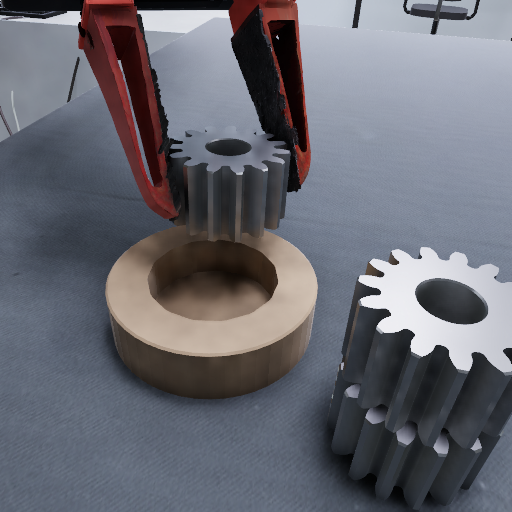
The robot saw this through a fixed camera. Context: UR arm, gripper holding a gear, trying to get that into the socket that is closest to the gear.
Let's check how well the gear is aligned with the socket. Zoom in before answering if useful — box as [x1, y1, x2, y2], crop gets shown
[110, 110, 380, 380]
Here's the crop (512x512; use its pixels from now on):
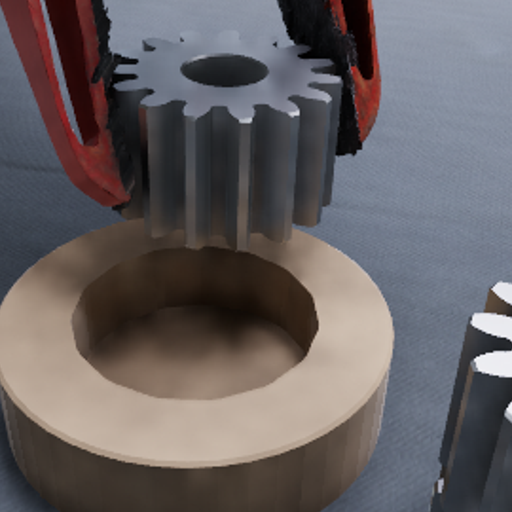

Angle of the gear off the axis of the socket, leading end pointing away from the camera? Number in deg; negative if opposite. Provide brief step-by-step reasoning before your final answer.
If it were straight, the gear would be seen about 59° from end-on
It's seen about 60° from end-on
Its upper end leans 60 - 59 = 1° away from the camera, so its leading end points towards the camera
=> -1

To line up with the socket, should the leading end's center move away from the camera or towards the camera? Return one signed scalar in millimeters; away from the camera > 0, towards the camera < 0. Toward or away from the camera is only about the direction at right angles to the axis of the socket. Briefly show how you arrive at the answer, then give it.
Leading end at [222, 193], socket at [196, 314]
Gap along the axis ≈ 12.3 mm
Pushed straight in, it lands at [222, 245]
Its miss has a component of 68.9 px away from the camera
Scale that way ≈ 3.05 px/mm
Offset = 68.9 / 3.05 = 22.6 mm
=> -22.6

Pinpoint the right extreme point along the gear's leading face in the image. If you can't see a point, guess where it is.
[330, 194]

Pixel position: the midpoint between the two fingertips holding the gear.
[233, 178]

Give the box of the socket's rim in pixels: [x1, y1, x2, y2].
[72, 245, 317, 399]

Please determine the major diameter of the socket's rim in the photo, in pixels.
245 px

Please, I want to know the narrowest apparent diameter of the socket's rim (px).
153 px

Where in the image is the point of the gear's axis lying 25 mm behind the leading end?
[224, 71]

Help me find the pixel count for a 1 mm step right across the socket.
5.5

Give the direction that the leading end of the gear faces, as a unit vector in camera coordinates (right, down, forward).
[-0.05, 0.82, 0.57]

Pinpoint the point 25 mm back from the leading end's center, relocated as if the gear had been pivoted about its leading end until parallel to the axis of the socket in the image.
[223, 71]
